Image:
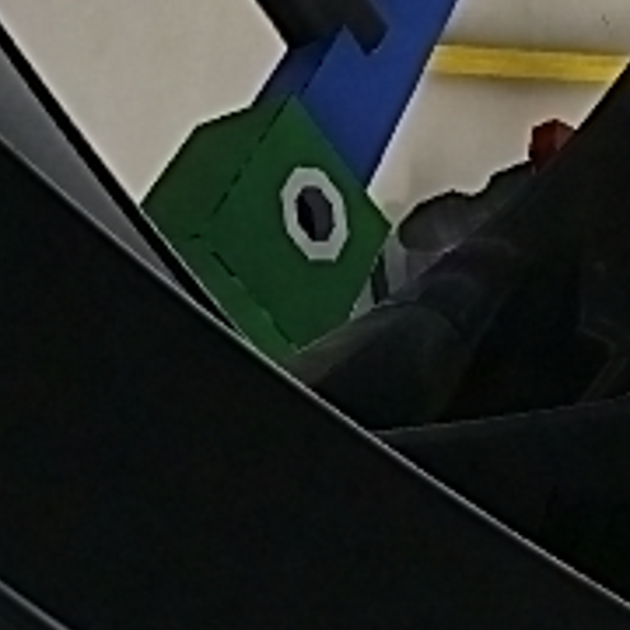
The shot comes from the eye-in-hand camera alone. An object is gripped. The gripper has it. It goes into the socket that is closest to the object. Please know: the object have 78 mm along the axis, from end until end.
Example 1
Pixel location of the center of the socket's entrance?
(314, 214)
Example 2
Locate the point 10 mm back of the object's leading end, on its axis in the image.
(482, 208)
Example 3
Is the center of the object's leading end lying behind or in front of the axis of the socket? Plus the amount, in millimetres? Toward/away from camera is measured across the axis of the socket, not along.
1.7 mm in front
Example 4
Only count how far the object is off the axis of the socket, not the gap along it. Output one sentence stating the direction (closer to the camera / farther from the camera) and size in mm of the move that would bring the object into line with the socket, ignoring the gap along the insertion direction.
Move it 1.7 mm farther from the camera.
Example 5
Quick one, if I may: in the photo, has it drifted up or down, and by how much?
Down, 5.1 mm
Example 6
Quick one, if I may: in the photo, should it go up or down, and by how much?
Up, 5.1 mm
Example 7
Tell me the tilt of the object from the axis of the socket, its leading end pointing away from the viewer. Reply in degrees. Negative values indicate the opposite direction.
-8
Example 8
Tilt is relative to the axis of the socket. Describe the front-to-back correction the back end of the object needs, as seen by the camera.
Leaning toward the camera
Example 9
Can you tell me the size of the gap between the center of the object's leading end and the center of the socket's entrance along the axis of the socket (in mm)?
12.2
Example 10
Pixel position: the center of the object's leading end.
(403, 238)
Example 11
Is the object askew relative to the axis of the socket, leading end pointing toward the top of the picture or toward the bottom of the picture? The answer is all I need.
down
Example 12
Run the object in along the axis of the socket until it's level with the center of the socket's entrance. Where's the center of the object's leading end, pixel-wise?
(317, 258)
